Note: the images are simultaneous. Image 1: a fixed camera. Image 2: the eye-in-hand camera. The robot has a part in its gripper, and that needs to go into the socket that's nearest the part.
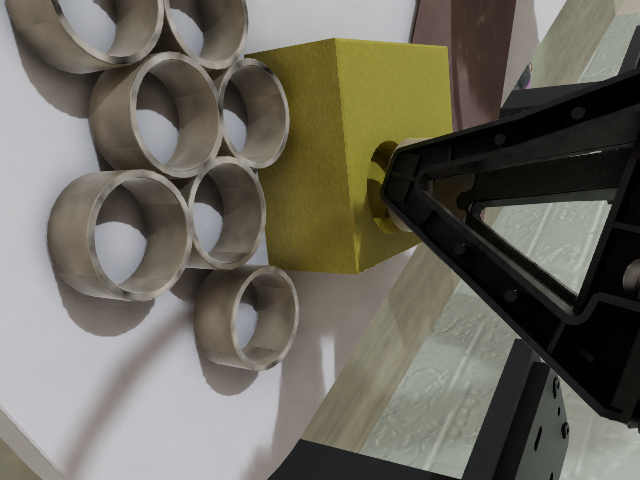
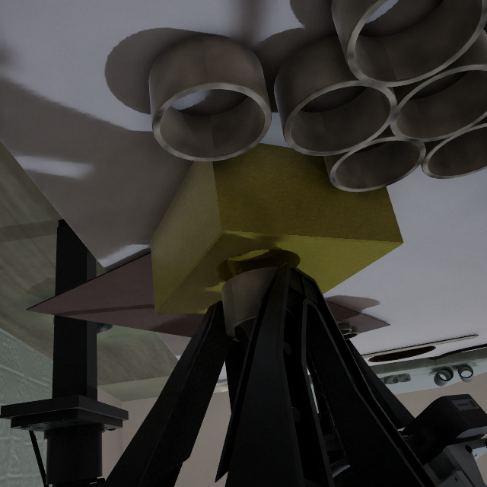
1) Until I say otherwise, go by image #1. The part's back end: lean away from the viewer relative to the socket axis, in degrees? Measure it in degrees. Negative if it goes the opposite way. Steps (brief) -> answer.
If it were straight, the part would be seen about 63° from end-on
It's seen about 59° from end-on
Its back end leans 63 - 59 = 4° toward the viewer, so its leading end points away from the viewer
Answer: -4

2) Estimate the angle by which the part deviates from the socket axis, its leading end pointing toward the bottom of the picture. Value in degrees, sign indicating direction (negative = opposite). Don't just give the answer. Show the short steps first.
Leading end at (410, 185)
10 mm back along its center line: (442, 186)
If it were straight, that would be at (444, 184)
The difference has a component of 2.3 px toward the bottom of the picture
At about 3.77 px/mm, that's 2.3 / 3.77 = 0.6 mm
Its back end leans asin(0.6 / 10) = 3° that way, so its leading end points toward the top of the picture
Answer: -3

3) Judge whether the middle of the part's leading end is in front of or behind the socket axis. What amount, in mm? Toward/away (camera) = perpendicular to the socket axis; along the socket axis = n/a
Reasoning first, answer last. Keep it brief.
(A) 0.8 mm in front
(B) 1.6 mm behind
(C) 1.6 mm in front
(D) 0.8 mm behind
Image #1: leading end at (410, 185), socket at (390, 187)
Image #2: leading end at (264, 286), socket at (257, 267)
Let g be the gap along the axis, d the offset away from image #1's camera, and s the offset downward in image #1
s ≈ -0.5 mm
In image #1 it looks 5.3 mm out along the axis: 0.88 g + 0.48 d = 5.3
In image #2 it looks 0.9 mm across the axis (right is positive): -0.59 d - 0.8 s = 0.9
Solving: g = 6.5 mm, d = -0.8 mm
Answer: A
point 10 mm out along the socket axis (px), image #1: (423, 186)
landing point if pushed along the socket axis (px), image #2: (260, 266)
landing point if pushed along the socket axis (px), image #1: (389, 185)
